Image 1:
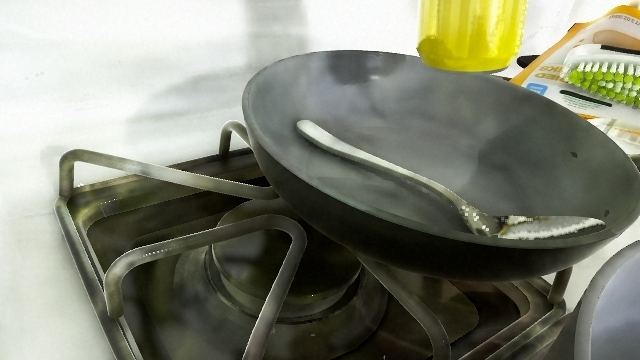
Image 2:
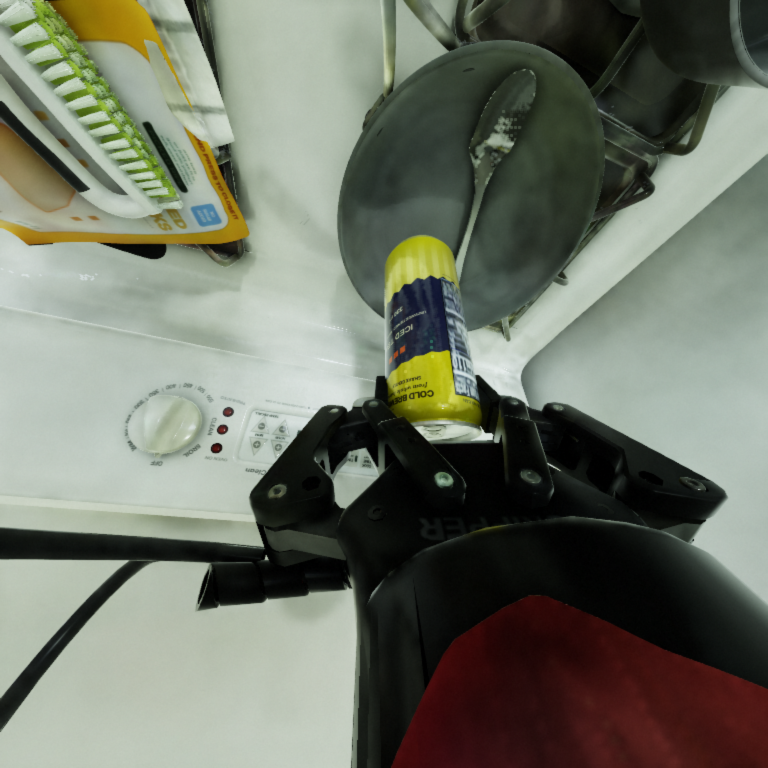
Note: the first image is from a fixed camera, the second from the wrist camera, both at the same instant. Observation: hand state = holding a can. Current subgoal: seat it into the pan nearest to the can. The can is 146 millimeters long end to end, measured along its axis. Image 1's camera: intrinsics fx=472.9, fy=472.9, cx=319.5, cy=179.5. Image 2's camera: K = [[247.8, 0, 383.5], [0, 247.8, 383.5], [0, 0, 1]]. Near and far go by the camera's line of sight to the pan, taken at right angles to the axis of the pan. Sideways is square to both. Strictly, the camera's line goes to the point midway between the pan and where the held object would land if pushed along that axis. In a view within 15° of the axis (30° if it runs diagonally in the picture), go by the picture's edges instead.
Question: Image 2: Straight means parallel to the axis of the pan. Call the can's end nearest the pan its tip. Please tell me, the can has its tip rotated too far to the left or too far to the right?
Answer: Too far to the right.
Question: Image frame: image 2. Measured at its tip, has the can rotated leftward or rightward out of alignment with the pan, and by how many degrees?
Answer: Rightward, 2°
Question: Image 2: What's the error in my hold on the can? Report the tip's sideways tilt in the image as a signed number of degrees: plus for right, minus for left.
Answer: 2°
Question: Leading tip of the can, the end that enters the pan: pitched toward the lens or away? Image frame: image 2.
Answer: Toward the lens
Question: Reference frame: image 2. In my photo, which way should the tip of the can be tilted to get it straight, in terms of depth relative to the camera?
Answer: Away from the camera
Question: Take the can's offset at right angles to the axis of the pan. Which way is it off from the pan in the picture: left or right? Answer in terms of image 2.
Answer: Left
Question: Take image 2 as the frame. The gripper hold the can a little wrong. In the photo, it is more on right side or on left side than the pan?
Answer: Left side
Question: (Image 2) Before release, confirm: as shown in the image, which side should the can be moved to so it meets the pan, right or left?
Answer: Right
